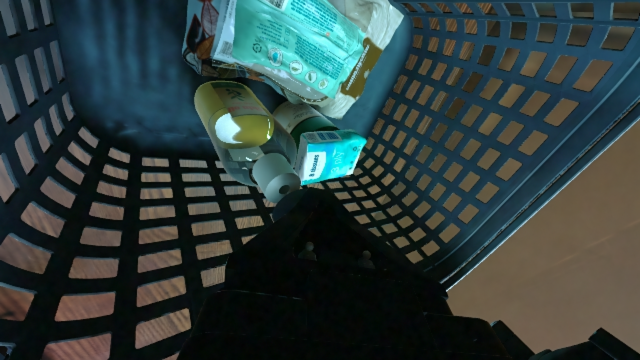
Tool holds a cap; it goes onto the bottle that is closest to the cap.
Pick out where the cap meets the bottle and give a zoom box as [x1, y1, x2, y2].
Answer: [220, 130, 320, 230]
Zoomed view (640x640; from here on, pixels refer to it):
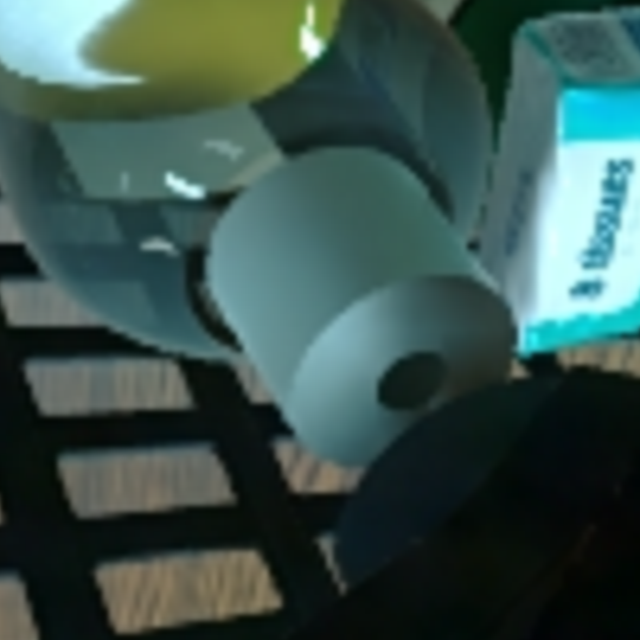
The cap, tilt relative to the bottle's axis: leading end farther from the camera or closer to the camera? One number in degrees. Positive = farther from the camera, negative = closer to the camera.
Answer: -0.5
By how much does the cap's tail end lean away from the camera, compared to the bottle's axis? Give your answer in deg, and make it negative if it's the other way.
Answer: +0.5
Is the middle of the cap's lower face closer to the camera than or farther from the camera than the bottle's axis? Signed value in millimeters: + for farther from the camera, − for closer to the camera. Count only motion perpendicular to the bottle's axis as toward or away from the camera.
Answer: +5
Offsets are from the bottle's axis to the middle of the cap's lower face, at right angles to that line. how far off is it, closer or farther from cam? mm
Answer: farther, 5 mm
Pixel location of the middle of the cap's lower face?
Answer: (482, 500)
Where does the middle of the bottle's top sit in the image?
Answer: (412, 381)
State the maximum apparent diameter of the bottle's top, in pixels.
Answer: 248
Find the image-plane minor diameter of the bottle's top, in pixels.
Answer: 165
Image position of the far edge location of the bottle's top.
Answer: (455, 446)
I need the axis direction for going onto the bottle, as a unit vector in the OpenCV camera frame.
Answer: [-0.51, -0.59, 0.62]
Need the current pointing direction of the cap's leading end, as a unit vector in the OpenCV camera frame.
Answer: [-0.52, -0.59, 0.62]
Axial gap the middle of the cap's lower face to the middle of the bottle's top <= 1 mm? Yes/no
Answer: No
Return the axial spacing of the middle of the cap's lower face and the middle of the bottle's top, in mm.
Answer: 14
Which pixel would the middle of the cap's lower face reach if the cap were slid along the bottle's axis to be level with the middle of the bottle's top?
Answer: (423, 410)
